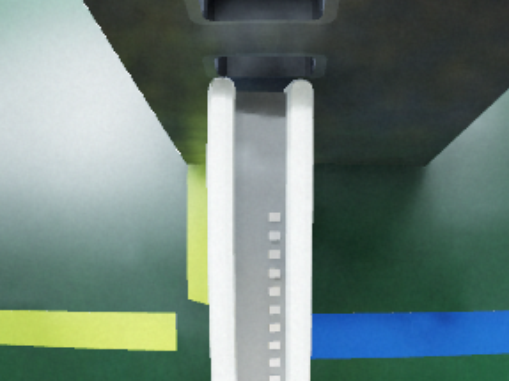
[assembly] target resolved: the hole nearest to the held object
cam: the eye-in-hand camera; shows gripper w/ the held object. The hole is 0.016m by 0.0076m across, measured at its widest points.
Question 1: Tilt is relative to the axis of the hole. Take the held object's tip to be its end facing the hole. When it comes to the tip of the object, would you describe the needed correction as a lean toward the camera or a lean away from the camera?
Away
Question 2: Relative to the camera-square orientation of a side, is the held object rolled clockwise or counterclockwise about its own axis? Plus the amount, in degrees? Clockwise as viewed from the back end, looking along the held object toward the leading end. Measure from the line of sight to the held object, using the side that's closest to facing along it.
clockwise, 7 degrees
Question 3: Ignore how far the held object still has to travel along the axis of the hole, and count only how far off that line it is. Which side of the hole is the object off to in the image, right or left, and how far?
Left, 1 mm
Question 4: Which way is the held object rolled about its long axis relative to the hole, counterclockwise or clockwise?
clockwise
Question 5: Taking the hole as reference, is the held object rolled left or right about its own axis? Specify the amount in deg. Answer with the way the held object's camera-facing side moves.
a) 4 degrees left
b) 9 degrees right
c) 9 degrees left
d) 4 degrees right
b
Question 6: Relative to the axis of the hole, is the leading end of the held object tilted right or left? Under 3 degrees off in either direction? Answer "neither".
neither
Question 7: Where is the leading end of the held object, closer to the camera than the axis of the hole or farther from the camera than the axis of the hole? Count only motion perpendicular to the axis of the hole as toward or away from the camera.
closer
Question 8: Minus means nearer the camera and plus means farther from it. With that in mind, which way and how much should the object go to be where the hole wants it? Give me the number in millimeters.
+5 mm
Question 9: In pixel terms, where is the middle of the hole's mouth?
(264, 66)
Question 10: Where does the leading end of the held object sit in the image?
(259, 80)
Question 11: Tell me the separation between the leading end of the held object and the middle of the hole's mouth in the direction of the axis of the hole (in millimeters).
5 mm
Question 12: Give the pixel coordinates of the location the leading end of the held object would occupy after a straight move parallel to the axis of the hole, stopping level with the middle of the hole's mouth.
(260, 53)
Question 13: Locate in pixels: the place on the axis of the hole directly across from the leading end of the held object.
(264, 93)
